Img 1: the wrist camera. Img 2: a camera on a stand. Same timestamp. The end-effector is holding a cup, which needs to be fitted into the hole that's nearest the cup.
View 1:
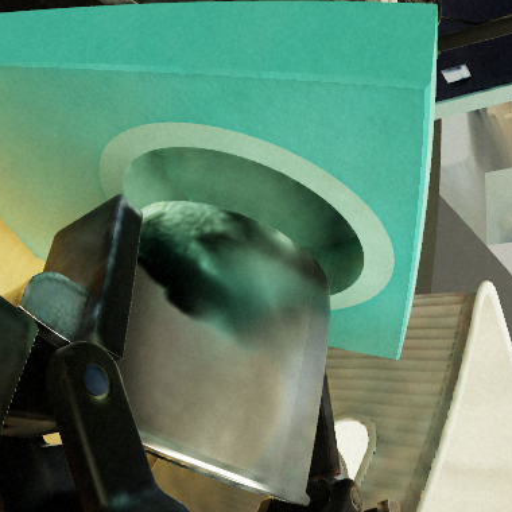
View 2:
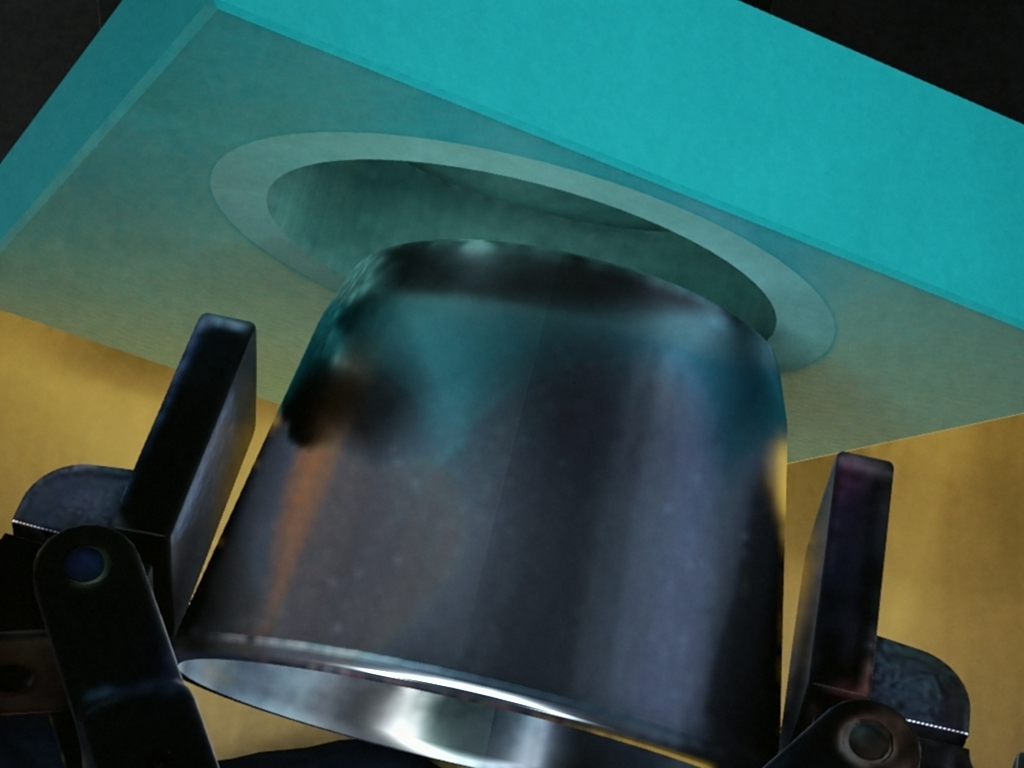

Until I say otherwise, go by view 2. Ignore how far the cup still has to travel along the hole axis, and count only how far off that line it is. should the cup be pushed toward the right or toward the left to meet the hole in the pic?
toward the left

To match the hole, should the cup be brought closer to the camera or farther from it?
Closer

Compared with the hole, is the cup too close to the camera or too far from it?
Too far

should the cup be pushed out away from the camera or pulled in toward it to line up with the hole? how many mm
pulled in toward the camera, 6.4 mm
